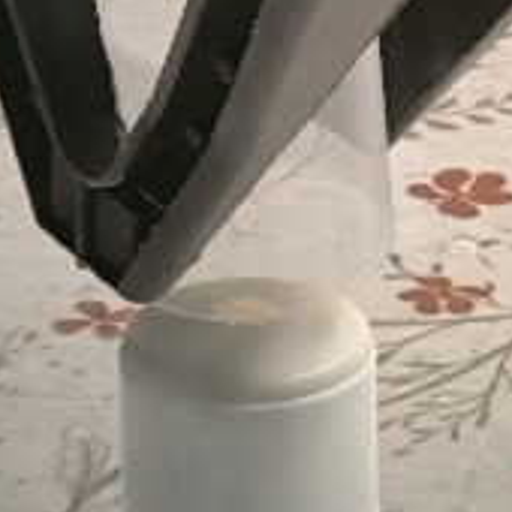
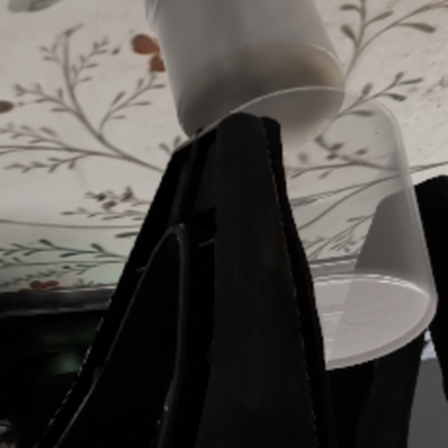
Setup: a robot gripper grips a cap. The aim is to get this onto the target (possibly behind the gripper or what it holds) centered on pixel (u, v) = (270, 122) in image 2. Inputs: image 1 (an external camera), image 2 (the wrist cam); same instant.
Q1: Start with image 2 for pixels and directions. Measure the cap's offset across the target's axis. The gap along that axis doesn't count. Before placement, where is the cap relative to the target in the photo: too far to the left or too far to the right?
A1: It's too far to the right.

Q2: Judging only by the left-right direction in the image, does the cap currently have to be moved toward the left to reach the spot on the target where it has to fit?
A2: Yes

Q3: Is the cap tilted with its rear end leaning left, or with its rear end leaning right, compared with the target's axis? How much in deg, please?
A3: Left, 8°

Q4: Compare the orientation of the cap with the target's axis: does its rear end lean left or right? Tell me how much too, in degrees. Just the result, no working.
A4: Left, 8°

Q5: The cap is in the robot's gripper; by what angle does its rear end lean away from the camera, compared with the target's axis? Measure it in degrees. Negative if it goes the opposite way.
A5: -3
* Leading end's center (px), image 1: x=251, y=239
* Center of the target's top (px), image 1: x=246, y=311
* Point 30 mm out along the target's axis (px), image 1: x=241, y=4
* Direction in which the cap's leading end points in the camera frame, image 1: [0.04, 0.87, 0.49]
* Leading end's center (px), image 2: x=302, y=152
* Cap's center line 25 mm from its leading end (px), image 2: x=329, y=326
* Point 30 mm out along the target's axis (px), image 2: x=336, y=322
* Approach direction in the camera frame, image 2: [-0.23, -0.70, 0.68]
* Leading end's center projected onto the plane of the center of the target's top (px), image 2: x=290, y=118
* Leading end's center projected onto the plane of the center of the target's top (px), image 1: x=252, y=298

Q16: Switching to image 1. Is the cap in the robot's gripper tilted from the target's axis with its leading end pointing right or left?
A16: Right

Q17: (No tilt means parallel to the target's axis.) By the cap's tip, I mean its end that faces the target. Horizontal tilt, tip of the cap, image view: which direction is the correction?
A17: Left
